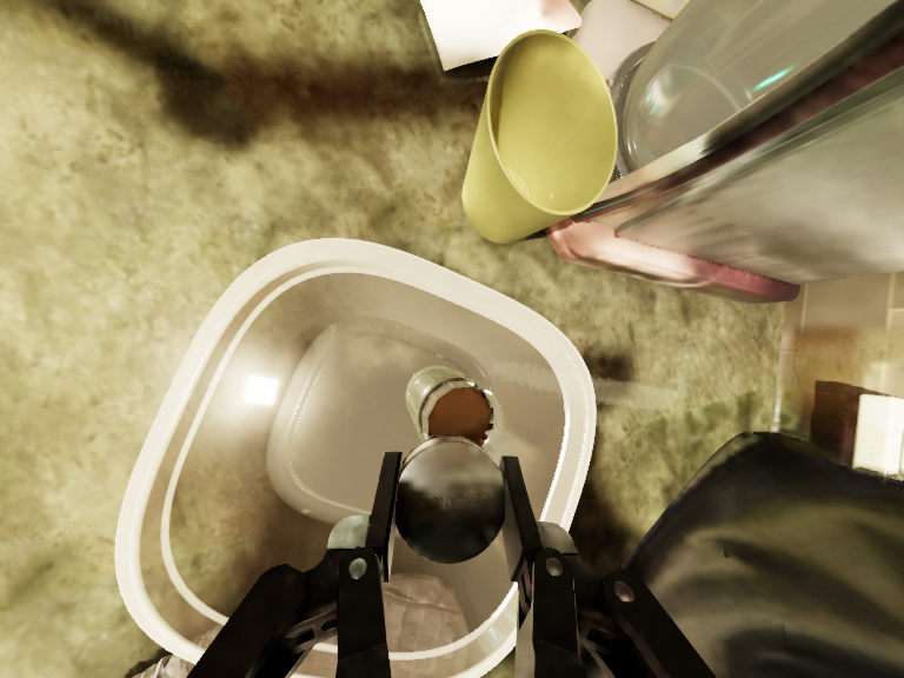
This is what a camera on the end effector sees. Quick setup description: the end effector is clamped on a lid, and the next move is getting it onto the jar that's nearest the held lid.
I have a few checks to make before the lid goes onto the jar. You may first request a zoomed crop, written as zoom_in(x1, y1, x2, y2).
zoom_in(260, 300, 620, 660)
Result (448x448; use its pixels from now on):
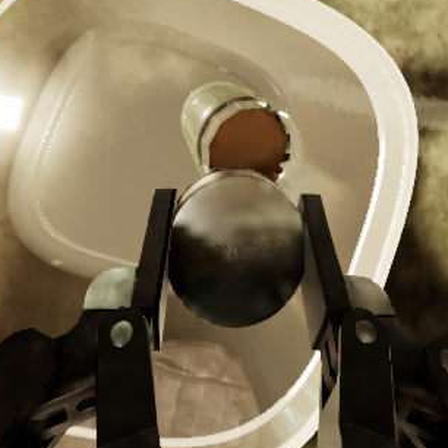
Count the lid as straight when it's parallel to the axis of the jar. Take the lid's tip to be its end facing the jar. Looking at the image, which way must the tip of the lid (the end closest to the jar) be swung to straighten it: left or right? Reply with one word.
left
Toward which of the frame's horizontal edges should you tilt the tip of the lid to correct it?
Toward the top edge
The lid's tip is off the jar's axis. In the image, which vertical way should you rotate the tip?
Up
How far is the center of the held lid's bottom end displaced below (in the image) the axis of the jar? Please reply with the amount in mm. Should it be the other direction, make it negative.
25
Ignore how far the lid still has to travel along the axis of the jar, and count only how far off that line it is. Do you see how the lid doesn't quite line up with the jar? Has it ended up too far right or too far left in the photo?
It's ended up too far left.
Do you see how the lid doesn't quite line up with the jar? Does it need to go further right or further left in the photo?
It needs to go further right.
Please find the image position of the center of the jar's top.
(255, 155)
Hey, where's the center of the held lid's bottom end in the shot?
(233, 235)
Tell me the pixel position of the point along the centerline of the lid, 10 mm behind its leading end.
(235, 244)
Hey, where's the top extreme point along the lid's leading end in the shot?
(233, 166)
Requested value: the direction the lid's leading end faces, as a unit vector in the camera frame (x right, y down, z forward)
[-0.08, 0.17, 0.98]
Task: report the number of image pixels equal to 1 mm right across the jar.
2.7
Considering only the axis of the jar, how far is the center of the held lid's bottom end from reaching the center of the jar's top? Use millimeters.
8 mm
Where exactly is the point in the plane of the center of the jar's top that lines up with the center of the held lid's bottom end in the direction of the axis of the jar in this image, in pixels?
(229, 225)
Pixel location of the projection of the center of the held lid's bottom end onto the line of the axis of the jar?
(261, 160)
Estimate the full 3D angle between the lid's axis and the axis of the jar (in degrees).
12.5°
